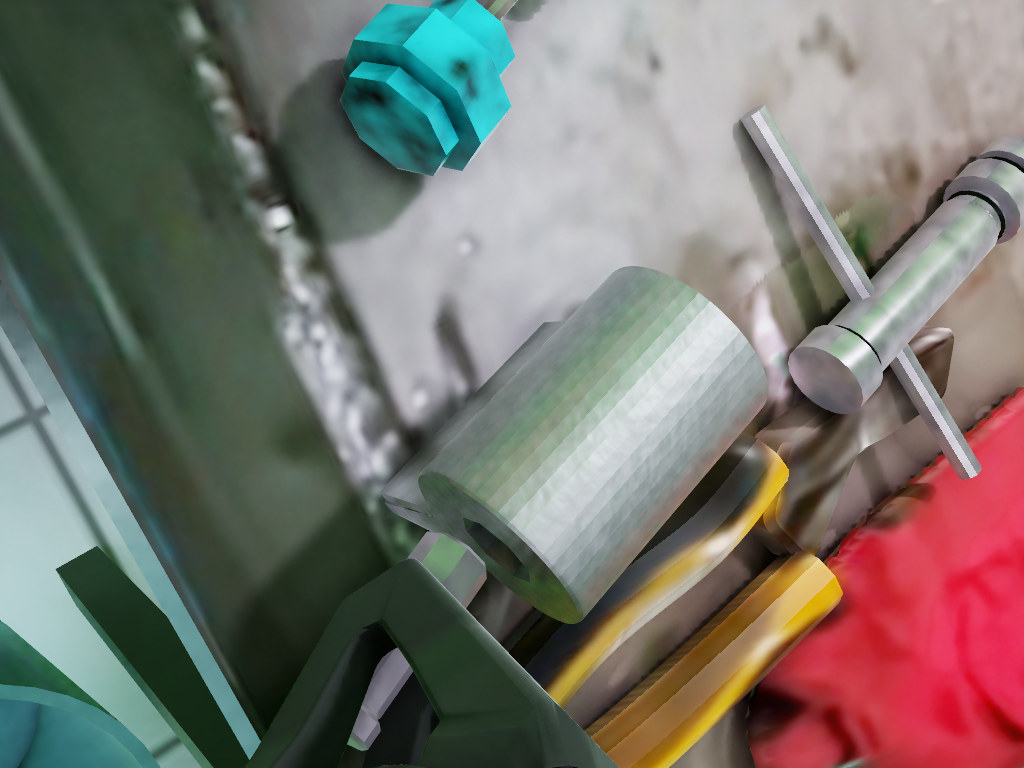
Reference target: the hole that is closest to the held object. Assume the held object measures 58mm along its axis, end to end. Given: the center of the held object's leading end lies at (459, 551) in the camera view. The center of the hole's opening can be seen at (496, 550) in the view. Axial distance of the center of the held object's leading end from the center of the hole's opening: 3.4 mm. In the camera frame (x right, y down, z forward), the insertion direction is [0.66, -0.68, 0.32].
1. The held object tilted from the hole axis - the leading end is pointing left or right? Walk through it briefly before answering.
Leading end at (459, 551)
20 mm back along its center line: (386, 653)
If it were straight, that would be at (373, 645)
The difference has a component of 15.2 px right
At about 6.46 px/mm, that's 15.2 / 6.46 = 2.4 mm
Its rear end leans asin(2.4 / 20) = 7° that way, so its leading end points left
=> left
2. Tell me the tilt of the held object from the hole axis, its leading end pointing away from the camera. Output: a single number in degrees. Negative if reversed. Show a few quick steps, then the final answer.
If it were straight, the held object would be seen about 79° from end-on
It's seen about 73° from end-on
Its rear end leans 79 - 73 = 6° towards the camera, so its leading end points away from the camera
=> +6
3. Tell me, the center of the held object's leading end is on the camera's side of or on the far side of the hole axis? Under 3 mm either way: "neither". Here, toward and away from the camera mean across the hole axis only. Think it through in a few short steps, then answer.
Leading end at (459, 551), hole at (496, 550)
Gap along the axis ≈ 3.4 mm
Pushed straight in, it lands at (473, 536)
Its miss has a component of 5.8 px away from the camera
Scale that way ≈ 1.32 px/mm
Offset = 5.8 / 1.32 = 4.4 mm
=> far side
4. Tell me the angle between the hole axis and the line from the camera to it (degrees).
78
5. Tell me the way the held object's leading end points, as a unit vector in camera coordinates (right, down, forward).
[0.54, -0.72, 0.43]
